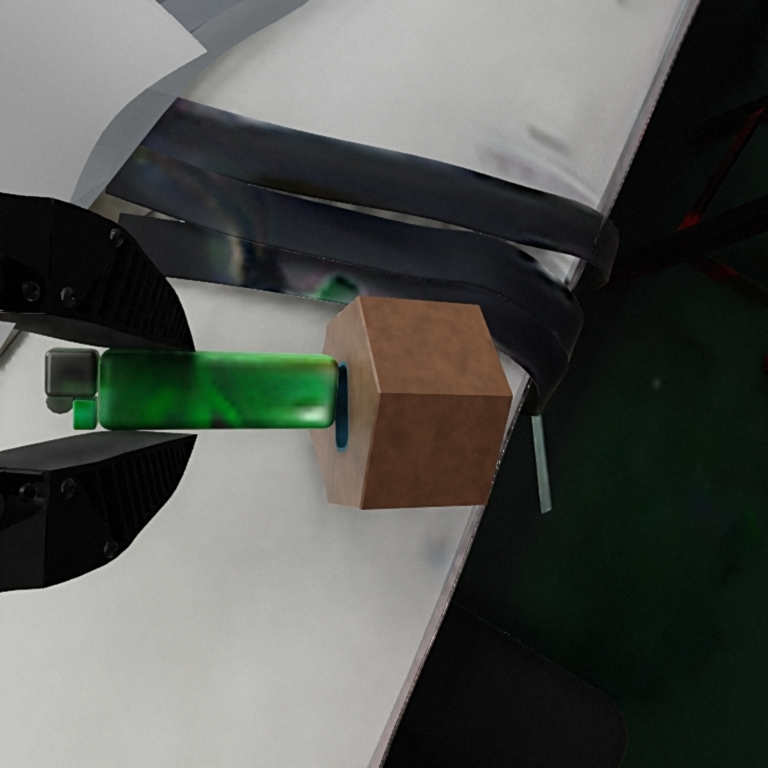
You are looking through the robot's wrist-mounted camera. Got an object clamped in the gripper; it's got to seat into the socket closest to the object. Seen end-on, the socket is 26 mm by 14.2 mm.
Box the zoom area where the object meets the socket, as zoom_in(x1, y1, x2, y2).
zoom_in(20, 200, 370, 550)
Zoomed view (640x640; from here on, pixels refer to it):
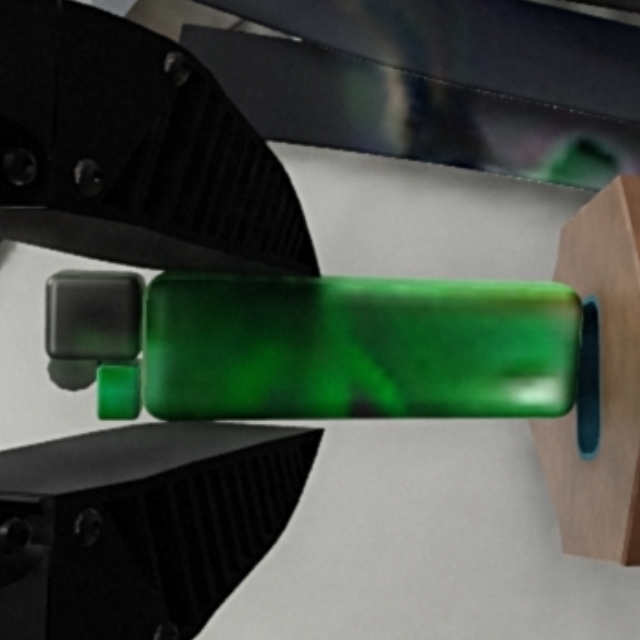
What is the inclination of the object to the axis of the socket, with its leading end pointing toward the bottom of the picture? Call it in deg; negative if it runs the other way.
0
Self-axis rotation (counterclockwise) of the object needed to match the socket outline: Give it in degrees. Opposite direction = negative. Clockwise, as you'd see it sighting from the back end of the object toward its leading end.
17
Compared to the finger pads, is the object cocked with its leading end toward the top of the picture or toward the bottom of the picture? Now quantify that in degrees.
Down, 1°
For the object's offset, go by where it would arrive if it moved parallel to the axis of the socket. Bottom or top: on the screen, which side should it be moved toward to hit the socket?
bottom
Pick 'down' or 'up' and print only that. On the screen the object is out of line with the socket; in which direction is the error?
up
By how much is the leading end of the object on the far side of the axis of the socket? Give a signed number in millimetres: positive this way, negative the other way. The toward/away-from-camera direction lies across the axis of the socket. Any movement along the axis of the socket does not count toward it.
0.5
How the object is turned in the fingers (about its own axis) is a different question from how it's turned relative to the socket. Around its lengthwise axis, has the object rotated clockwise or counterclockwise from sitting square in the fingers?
Clockwise
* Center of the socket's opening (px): [587, 377]
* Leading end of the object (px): [576, 350]
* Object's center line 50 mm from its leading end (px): [270, 342]
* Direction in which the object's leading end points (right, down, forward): [0.94, 0.03, 0.33]
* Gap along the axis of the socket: 1.9 mm
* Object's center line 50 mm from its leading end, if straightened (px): [270, 343]
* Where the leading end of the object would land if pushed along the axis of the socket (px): [587, 351]
